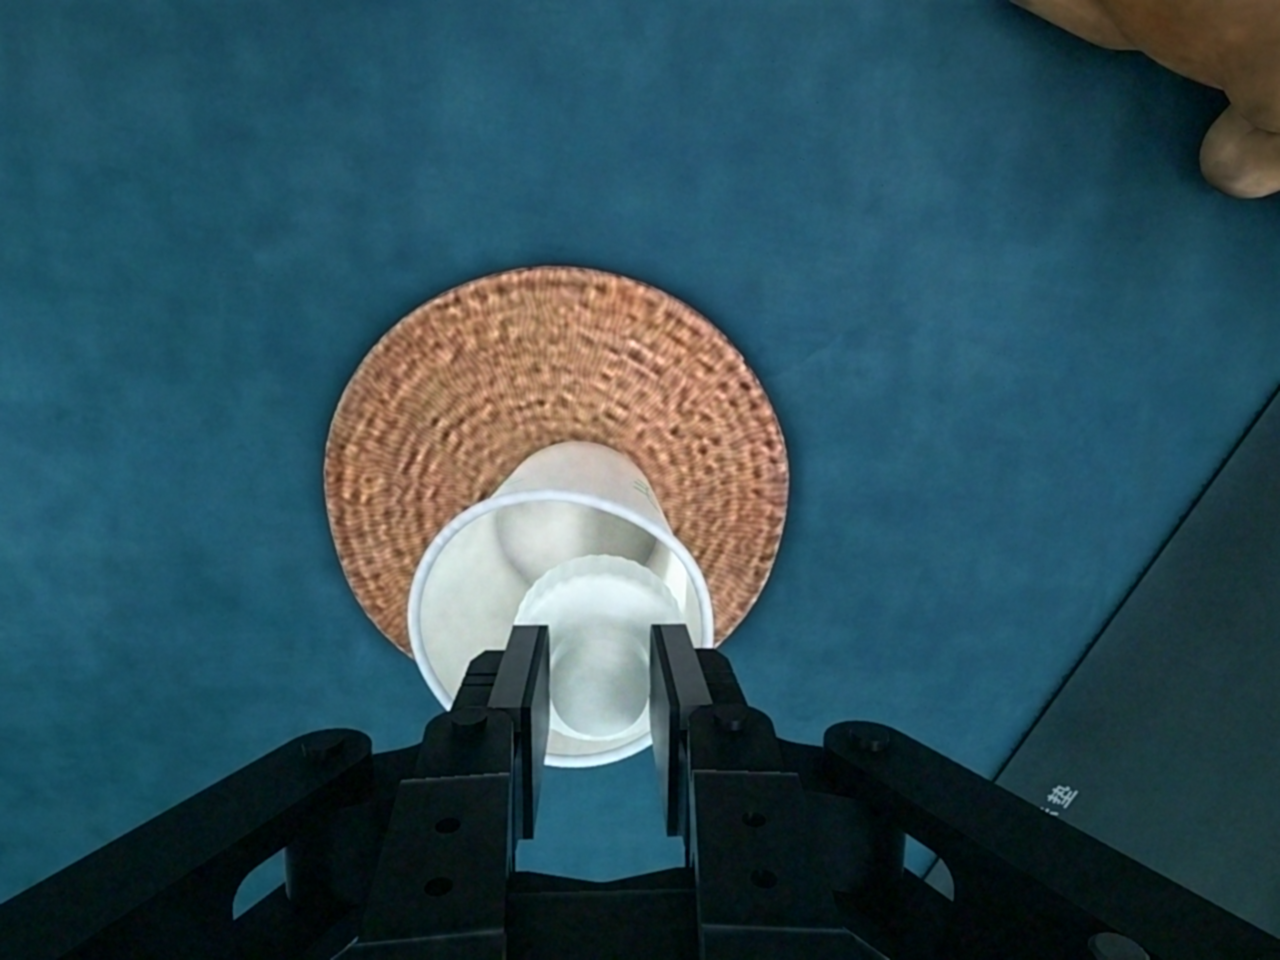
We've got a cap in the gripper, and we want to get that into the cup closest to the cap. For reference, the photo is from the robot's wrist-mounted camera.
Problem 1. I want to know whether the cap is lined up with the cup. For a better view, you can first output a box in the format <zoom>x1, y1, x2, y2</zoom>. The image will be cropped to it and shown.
<zoom>200, 330, 760, 890</zoom>
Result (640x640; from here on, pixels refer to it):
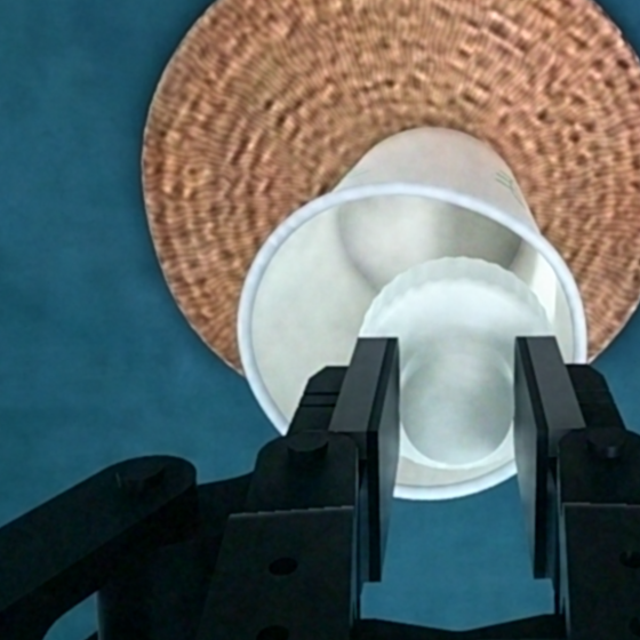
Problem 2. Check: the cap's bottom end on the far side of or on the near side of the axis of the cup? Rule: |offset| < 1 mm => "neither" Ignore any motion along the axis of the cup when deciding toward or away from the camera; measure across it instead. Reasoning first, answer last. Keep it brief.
Leading end at (456, 350), cup at (411, 351)
Gap along the axis ≈ 8.5 mm
Pushed straight in, it lands at (457, 330)
Its miss has a component of 23.0 px to the near side
Scale that way ≈ 4.36 px/mm
Offset = 23.0 / 4.36 = 5.3 mm
=> near side
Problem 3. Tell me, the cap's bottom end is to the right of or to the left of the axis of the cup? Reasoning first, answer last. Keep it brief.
Leading end at (456, 350), cup at (411, 351)
Gap along the axis ≈ 8.5 mm
Pushed straight in, it lands at (457, 330)
Its miss has a component of 43.9 px right
Scale that way ≈ 4.84 px/mm
Offset = 43.9 / 4.84 = 9.1 mm
=> right
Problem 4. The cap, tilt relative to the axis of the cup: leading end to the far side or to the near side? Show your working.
If it were straight, the cap would be seen about 28° from end-on
It's seen about 22° from end-on
Its back end leans 28 - 22 = 6° to the near side, so its leading end points to the far side
=> far side
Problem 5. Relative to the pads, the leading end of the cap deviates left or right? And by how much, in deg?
0°
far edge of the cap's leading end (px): (449, 441)
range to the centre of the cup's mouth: 19.3 cm
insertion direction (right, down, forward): [-0.04, -0.29, 0.96]
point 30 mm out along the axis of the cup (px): (401, 432)
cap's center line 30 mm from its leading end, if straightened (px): (454, 437)
